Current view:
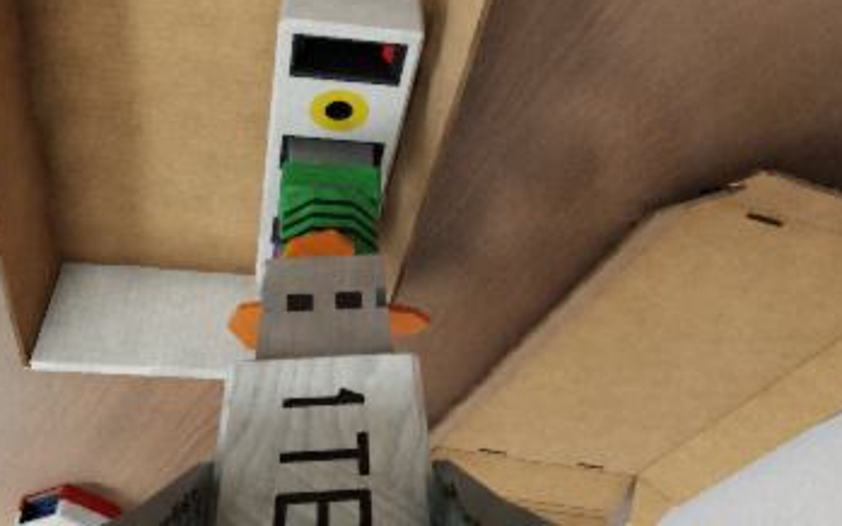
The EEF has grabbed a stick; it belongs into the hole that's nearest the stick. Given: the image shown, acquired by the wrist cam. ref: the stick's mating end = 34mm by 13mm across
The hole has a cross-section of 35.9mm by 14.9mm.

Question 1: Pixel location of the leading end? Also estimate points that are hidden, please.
[325, 270]

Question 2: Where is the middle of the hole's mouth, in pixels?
[347, 60]

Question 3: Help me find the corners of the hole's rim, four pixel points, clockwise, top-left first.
[298, 37], [402, 48], [394, 82], [293, 73]

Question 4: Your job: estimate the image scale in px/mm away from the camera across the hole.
2.0

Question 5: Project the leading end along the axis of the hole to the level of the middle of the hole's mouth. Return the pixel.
[332, 59]

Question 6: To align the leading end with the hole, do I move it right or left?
right

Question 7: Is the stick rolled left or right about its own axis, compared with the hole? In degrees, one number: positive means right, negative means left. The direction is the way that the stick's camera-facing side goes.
-8

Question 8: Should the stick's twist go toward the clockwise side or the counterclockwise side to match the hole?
clockwise

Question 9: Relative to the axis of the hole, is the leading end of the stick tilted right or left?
left

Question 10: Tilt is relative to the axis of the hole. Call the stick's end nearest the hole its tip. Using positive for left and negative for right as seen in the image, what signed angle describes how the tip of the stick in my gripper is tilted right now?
2°

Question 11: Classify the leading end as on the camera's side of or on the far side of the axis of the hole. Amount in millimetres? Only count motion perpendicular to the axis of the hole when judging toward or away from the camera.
camera's side, 0.7 mm

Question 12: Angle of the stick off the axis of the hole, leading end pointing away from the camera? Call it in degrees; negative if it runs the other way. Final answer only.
12

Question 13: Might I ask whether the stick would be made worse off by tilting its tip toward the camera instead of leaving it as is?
No

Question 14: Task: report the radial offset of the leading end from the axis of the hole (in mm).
5.8 mm
